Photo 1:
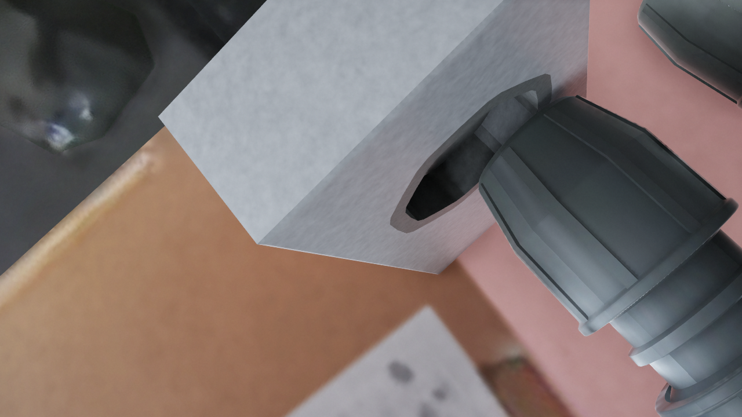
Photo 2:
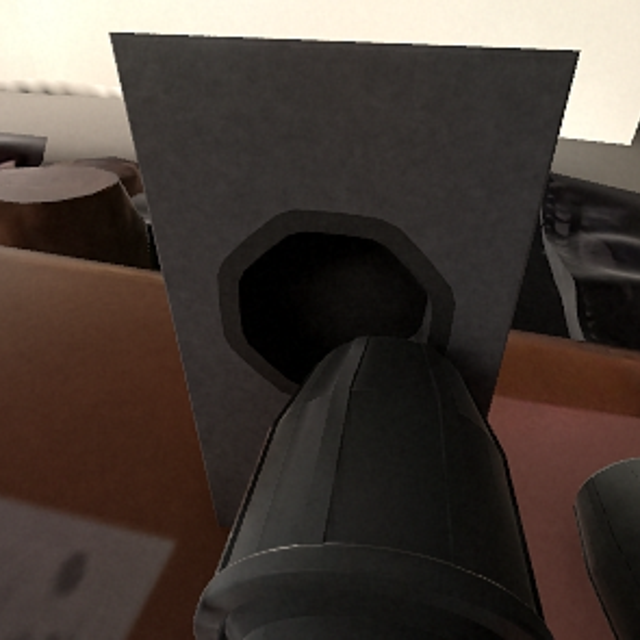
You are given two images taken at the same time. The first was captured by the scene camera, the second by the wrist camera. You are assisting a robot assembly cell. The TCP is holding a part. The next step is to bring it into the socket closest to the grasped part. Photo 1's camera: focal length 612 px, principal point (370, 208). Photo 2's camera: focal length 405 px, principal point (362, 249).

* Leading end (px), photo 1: (524, 143)
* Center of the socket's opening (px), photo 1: (473, 159)
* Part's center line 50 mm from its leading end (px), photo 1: (672, 285)
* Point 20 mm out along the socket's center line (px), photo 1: (532, 219)
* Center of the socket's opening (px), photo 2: (332, 320)
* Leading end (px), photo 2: (387, 391)
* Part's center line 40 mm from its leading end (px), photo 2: (373, 610)
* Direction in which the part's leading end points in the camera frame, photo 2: [0.11, -0.46, 0.88]
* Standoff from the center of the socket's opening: 1.4 mm
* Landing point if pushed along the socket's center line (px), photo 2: (388, 387)
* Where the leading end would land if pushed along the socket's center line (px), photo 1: (520, 139)
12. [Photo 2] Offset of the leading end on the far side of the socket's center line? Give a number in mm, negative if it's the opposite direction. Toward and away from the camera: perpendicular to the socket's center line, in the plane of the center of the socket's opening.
16.3
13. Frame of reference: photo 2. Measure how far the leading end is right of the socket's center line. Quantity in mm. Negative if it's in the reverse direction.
14.4
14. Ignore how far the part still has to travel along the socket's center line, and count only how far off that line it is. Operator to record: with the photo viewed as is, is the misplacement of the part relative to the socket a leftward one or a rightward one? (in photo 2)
Rightward
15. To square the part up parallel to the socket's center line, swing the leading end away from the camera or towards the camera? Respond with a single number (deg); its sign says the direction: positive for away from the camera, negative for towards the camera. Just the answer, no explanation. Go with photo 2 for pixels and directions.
0.7
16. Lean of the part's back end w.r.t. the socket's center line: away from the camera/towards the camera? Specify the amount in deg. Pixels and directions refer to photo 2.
Away, 0.7°
